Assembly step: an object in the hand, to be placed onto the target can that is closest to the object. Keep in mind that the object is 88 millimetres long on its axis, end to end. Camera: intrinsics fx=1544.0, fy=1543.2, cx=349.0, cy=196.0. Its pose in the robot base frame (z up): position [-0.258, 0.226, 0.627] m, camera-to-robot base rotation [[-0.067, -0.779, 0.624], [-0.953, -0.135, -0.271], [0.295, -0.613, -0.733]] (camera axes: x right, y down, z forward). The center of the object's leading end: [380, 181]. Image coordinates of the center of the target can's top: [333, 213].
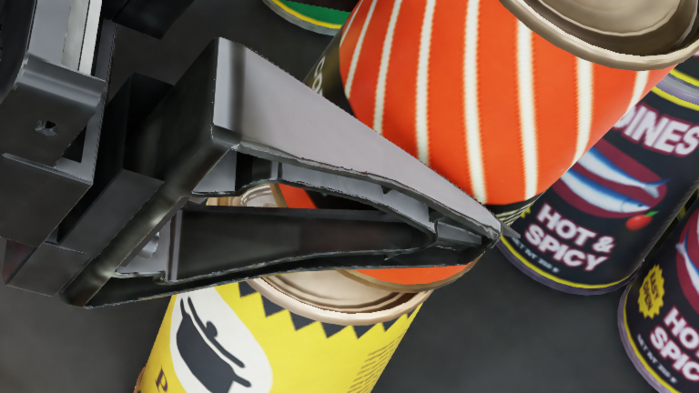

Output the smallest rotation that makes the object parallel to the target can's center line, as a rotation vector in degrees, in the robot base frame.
[-6, 8, 0]
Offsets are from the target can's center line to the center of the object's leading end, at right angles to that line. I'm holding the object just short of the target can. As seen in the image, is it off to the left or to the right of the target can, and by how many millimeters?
To the right, 6.1 mm
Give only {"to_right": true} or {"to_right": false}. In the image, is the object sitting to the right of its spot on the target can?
{"to_right": true}
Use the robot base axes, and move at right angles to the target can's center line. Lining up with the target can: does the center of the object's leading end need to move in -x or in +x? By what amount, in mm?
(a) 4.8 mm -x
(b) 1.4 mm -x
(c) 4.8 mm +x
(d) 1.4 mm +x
a
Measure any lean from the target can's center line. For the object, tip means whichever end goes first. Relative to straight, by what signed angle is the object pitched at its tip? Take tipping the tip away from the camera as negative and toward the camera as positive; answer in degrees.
-5°
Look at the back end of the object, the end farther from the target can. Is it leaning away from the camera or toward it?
Toward it
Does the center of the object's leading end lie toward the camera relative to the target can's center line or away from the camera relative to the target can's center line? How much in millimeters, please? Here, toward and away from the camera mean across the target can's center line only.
away, 8.0 mm
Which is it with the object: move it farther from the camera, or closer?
Move it closer to the camera, 8.0 mm.
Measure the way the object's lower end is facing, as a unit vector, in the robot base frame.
[0.14, 0.10, -0.98]
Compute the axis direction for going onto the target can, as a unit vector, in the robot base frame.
[0.00, 0.00, -1.00]
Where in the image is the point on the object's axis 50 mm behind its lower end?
[490, 52]
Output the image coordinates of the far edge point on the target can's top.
[372, 134]
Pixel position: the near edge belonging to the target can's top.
[288, 303]
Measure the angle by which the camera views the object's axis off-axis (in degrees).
40°
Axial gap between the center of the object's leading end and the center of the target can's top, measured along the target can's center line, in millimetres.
7.2 mm
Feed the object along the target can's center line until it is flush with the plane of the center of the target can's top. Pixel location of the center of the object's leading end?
[370, 201]
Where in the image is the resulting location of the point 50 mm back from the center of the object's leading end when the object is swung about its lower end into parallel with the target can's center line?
[462, 18]
